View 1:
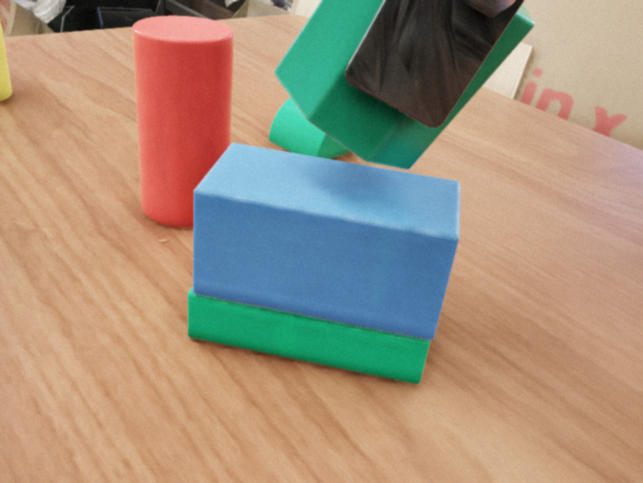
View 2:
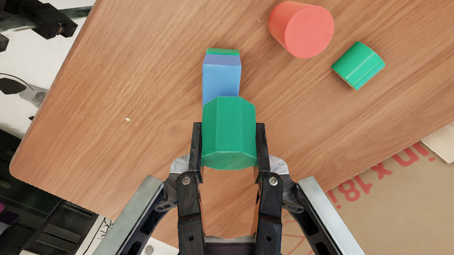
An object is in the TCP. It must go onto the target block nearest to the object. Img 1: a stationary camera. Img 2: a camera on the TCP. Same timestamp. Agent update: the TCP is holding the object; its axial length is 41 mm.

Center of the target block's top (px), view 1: (334, 184)
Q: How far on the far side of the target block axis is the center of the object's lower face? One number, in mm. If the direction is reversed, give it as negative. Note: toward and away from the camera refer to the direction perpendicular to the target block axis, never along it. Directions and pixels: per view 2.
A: 0.2
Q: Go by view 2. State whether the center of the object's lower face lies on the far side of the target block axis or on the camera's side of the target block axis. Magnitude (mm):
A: Far side, 0.2 mm
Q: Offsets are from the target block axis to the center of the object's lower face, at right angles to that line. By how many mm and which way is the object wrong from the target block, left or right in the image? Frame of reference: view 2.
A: 6.9 mm right
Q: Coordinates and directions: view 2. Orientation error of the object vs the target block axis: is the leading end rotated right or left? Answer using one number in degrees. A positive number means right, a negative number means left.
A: 0
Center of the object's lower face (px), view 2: (228, 110)
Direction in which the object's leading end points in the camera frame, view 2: [0.00, -0.89, 0.46]
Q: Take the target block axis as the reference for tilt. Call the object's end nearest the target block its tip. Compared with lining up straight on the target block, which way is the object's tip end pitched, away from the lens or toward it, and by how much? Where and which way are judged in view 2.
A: Toward the lens, 29°
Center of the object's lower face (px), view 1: (346, 112)
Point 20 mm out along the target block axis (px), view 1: (343, 102)
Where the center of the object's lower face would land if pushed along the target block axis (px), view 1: (338, 172)
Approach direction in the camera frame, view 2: [0.00, -0.55, 0.84]
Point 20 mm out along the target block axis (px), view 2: (219, 113)
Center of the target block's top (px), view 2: (220, 101)
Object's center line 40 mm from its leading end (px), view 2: (229, 161)
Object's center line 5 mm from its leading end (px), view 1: (358, 95)
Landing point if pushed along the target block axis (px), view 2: (228, 101)
